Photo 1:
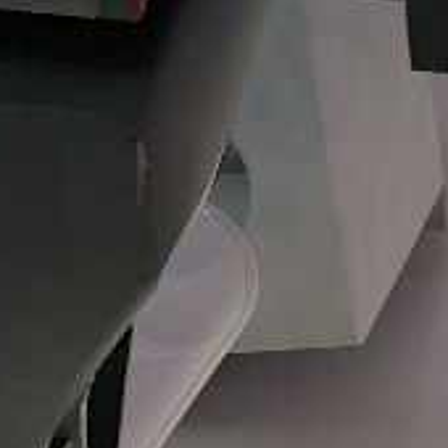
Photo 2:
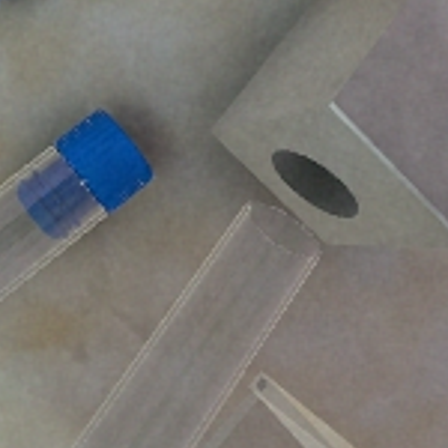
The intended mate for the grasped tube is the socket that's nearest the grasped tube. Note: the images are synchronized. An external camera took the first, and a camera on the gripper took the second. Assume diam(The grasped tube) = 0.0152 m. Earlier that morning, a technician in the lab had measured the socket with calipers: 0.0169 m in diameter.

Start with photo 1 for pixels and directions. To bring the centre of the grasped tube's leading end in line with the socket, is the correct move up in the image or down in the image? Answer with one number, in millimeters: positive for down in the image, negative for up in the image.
-4.8
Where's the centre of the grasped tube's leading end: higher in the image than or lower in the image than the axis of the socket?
Lower
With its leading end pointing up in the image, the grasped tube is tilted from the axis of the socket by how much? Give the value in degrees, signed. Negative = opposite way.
-3
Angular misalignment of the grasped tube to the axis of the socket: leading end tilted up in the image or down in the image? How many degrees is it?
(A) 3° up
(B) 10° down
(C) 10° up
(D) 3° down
D
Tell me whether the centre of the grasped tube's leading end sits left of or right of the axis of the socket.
Right
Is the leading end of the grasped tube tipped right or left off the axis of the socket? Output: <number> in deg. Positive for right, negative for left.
0
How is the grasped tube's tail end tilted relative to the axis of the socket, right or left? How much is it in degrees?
0°
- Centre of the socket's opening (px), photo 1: [157, 188]
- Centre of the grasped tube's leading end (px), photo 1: [173, 275]
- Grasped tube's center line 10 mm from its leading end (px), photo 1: [145, 313]
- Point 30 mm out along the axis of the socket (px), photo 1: [71, 320]
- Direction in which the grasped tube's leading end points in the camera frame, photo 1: [0.19, -0.36, 0.91]
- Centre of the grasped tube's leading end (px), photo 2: [282, 231]
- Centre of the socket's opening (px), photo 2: [314, 184]
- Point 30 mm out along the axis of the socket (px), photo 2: [207, 331]
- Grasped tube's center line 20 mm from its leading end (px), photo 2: [215, 327]
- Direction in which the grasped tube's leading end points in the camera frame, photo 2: [0.57, -0.73, 0.39]
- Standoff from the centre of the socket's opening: 7.9 mm
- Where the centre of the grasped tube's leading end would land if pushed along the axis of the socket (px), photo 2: [308, 195]
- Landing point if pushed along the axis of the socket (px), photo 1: [194, 241]
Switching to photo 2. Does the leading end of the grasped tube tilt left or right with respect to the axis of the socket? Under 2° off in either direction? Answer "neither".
neither
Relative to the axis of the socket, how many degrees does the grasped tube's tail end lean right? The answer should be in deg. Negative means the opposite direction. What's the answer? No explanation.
1
